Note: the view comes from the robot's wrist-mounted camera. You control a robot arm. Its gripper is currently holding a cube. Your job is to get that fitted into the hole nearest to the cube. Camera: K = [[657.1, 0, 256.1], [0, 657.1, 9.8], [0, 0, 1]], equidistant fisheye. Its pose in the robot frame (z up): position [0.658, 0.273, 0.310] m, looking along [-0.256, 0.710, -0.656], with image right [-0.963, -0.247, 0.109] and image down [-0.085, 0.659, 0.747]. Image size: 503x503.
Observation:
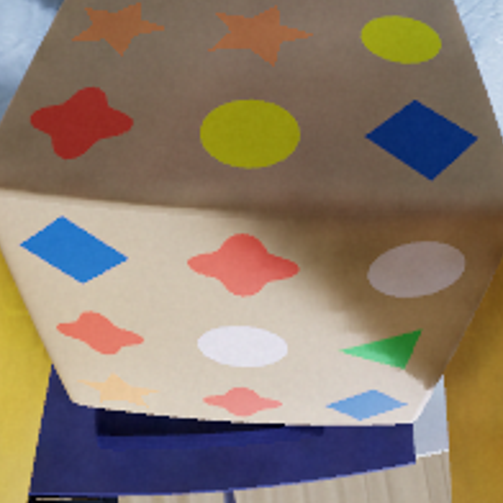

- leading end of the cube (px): [251, 285]
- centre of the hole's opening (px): [209, 337]
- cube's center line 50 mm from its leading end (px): [257, 70]
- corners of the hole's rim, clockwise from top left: [94, 225], [309, 228], [325, 437], [96, 450]

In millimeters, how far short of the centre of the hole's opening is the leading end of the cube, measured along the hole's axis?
Unclear when looking along the axis: roughly 50 to 68 mm. A look from the side would help.
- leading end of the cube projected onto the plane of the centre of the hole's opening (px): [196, 309]

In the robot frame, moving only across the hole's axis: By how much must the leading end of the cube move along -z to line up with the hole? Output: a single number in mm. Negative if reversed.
-7.5

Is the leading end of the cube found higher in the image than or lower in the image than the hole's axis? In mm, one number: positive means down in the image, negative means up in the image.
-7.4

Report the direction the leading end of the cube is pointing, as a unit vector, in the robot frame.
[-0.19, 0.94, 0.27]

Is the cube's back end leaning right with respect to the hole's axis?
no

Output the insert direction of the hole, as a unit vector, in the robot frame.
[0.00, 0.98, -0.20]

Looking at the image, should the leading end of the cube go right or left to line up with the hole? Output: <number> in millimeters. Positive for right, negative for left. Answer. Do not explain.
3.7

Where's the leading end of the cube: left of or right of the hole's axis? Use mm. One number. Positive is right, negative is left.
-3.7

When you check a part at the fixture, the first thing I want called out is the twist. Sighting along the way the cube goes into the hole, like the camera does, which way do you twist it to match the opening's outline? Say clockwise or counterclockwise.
counterclockwise

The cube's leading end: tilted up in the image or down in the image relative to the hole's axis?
down

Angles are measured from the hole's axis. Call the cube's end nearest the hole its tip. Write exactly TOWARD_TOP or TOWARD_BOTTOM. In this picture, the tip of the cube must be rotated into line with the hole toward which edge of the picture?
TOWARD_TOP

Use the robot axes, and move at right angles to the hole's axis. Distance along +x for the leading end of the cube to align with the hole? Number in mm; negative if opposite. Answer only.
-3.3
